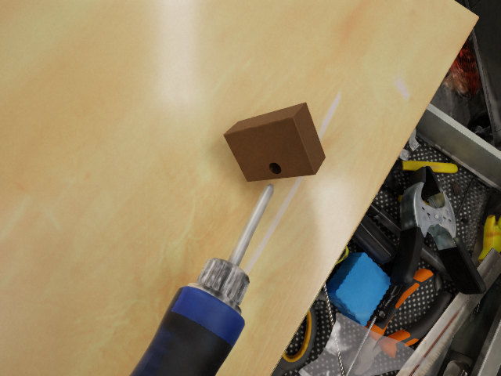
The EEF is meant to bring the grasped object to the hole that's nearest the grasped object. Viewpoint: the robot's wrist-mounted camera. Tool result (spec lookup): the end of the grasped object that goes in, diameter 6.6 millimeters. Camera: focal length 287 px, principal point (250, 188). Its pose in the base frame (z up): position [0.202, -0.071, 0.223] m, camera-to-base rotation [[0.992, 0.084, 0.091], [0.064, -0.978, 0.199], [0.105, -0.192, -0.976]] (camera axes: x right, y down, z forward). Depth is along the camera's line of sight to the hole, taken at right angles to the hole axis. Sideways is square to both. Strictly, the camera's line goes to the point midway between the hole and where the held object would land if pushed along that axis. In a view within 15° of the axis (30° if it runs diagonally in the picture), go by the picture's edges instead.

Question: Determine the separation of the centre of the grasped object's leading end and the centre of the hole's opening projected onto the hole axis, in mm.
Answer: 14.6
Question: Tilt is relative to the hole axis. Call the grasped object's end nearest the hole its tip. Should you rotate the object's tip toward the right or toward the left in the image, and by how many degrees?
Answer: Toward the right, 6.5°
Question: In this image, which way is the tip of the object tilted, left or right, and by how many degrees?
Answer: Left, 6.5 degrees
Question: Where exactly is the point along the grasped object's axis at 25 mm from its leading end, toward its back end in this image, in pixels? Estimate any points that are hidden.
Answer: (254, 217)
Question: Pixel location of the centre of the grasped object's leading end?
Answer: (271, 185)
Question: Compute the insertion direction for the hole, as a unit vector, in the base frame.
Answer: [0.48, 0.74, -0.47]
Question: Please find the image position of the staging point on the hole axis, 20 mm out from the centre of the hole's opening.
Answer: (261, 186)
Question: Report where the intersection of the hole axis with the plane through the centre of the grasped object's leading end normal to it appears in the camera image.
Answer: (265, 181)
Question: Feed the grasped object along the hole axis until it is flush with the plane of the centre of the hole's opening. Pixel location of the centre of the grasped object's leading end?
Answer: (281, 172)
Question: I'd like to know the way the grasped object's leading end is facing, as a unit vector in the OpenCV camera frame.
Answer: [0.42, -0.72, 0.55]
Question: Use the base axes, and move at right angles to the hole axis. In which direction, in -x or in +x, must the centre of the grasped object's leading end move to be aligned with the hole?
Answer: -x
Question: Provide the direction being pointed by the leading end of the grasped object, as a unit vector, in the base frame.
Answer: [0.41, 0.84, -0.36]
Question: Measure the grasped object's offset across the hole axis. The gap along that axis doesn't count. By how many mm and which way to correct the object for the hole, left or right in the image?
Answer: 4.5 mm left
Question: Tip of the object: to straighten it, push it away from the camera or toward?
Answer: Away
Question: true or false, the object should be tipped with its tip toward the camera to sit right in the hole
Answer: false
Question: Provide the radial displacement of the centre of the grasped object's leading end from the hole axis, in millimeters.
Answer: 4.5
